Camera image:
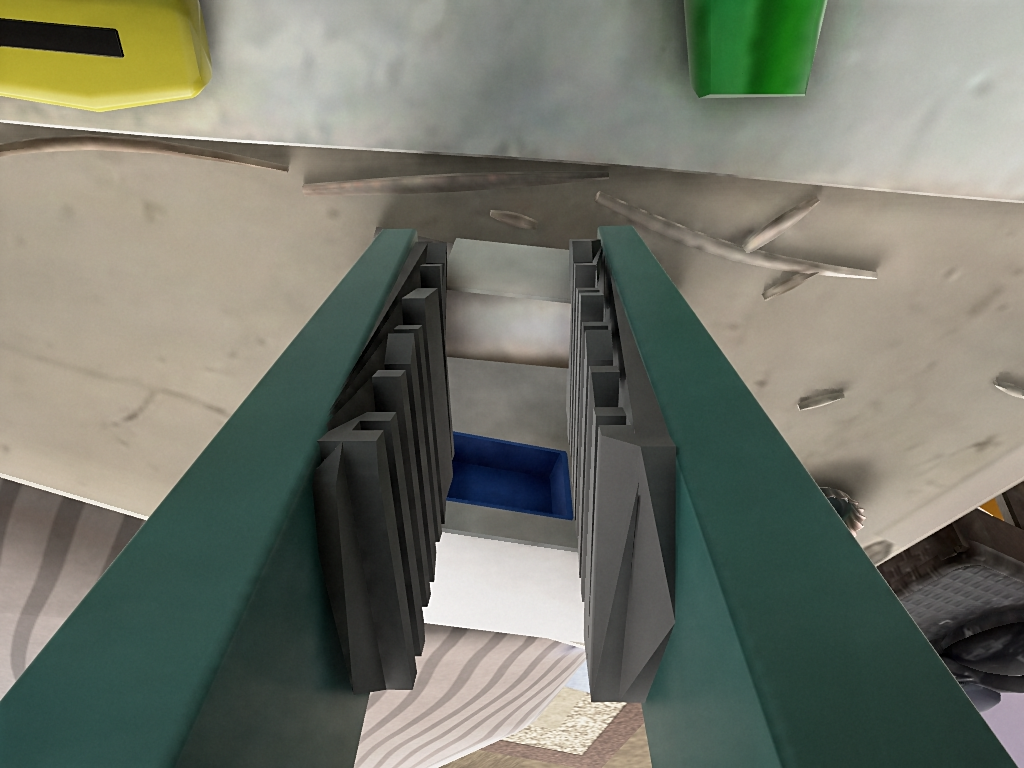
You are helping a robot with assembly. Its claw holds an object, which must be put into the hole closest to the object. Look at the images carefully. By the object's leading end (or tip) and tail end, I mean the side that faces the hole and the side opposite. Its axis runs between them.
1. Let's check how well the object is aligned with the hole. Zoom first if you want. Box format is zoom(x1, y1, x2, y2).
zoom(330, 230, 680, 580)
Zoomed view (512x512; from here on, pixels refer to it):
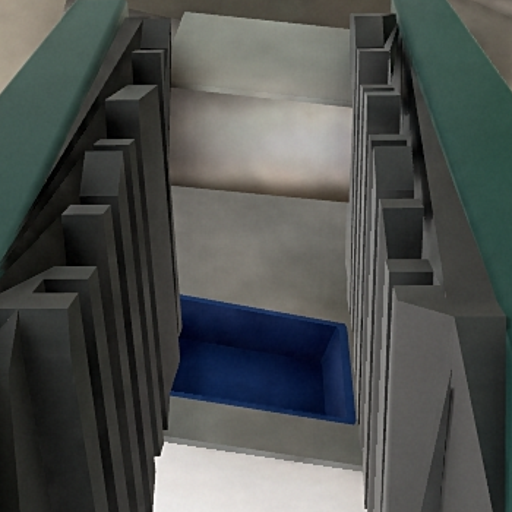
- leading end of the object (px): x=269, y=154
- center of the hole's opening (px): x=251, y=355
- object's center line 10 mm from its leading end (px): x=270, y=56
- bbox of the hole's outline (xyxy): [152, 295, 346, 418]
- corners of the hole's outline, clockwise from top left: x=161, y=295, x=338, y=326, x=346, y=418, x=152, y=387
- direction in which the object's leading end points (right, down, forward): [-0.01, 0.73, 0.68]
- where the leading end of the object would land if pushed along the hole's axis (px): x=203, y=346
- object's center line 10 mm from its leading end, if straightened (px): x=301, y=58
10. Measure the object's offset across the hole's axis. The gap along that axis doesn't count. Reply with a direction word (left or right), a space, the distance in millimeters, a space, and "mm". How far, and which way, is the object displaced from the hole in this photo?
left 5.0 mm
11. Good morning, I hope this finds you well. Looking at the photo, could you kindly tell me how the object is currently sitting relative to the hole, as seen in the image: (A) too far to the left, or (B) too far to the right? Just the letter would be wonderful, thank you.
A
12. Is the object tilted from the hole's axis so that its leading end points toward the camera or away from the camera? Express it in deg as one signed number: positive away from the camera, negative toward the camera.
5
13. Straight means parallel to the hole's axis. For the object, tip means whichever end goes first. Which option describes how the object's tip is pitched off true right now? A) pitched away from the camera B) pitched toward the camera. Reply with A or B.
A
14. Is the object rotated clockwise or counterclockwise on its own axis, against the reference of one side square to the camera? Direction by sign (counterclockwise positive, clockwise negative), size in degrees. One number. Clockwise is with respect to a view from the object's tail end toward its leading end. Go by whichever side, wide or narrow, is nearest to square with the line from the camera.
-7
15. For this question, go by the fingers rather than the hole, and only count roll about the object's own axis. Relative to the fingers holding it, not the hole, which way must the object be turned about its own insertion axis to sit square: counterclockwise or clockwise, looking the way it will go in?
Counterclockwise
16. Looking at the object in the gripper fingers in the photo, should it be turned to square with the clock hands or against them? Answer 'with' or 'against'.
against
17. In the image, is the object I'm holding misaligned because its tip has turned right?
Yes
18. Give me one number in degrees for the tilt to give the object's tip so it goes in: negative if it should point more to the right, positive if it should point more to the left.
+14°
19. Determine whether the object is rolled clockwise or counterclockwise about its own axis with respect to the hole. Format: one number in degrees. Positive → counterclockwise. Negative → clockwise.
-8
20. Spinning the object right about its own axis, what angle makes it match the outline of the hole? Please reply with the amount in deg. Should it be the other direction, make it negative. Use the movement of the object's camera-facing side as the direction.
8
